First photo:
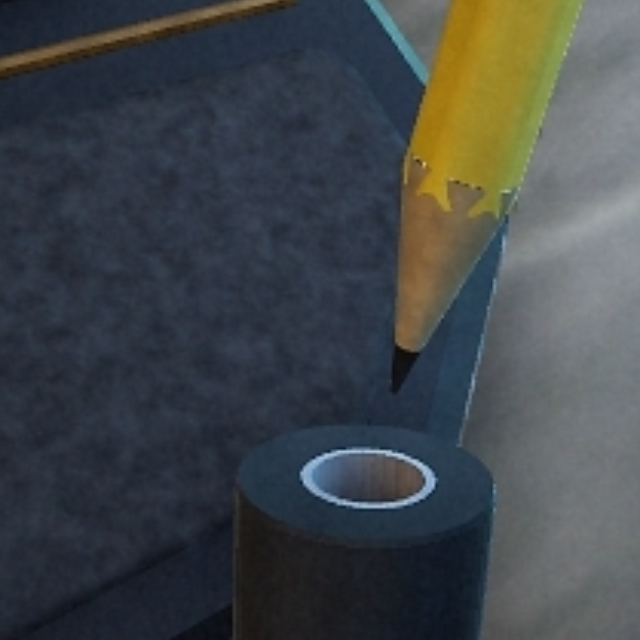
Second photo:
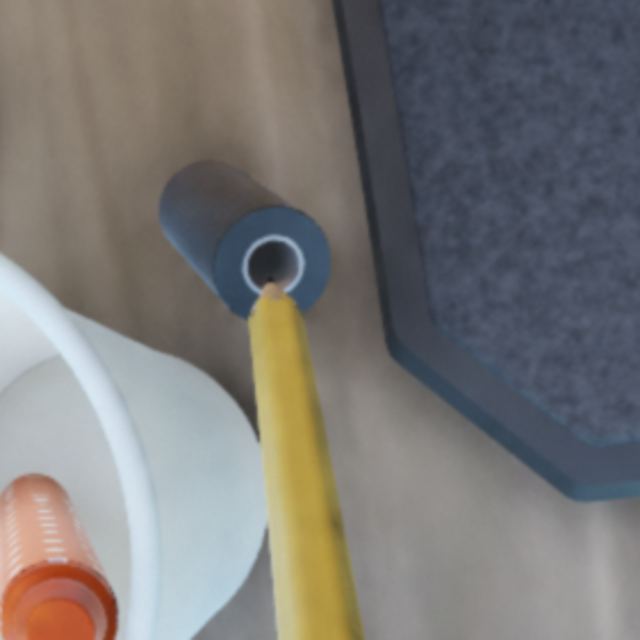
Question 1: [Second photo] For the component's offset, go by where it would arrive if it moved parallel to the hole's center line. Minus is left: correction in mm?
2.5 mm
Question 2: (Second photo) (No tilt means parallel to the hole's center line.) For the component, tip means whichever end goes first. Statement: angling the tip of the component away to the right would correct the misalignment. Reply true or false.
false
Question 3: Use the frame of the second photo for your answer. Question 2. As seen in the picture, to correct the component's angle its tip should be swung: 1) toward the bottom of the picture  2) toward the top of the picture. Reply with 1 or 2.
1
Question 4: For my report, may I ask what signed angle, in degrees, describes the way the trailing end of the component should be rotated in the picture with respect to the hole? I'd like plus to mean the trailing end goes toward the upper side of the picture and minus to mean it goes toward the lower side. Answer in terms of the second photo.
+7.3°
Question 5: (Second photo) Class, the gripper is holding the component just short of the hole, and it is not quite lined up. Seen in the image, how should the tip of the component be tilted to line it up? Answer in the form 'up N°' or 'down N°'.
down 7.3°
